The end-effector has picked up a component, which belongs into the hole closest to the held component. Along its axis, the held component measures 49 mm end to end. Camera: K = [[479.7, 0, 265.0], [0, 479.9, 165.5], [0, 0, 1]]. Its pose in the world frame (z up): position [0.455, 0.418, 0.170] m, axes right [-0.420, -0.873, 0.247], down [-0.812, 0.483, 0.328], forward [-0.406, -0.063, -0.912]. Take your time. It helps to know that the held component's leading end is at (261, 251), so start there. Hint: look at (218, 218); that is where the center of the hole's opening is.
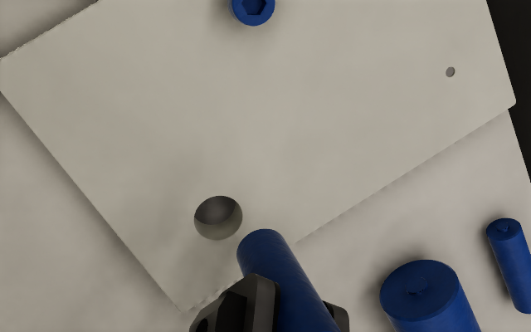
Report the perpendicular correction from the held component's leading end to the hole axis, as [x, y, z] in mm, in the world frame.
[4.8, 8.2, 0.0]
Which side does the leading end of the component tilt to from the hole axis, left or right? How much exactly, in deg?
0°
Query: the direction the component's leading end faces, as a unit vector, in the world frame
[0.01, 0.00, -1.00]
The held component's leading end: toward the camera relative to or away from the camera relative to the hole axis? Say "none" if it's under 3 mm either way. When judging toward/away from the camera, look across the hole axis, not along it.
Away
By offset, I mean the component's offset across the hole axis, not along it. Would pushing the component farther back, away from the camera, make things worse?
Yes
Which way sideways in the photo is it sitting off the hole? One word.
right
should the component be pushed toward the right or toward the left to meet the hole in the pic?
toward the left
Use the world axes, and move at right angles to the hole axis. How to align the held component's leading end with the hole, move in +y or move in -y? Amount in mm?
+y, 8.2 mm
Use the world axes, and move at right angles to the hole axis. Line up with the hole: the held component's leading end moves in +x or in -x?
+x
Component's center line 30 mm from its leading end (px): (291, 310)
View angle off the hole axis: 27°
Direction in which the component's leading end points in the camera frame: [-0.26, -0.34, 0.91]
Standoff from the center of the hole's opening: 24.0 mm
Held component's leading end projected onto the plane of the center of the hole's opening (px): (245, 217)
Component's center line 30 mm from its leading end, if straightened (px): (290, 309)
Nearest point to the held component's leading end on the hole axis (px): (231, 252)
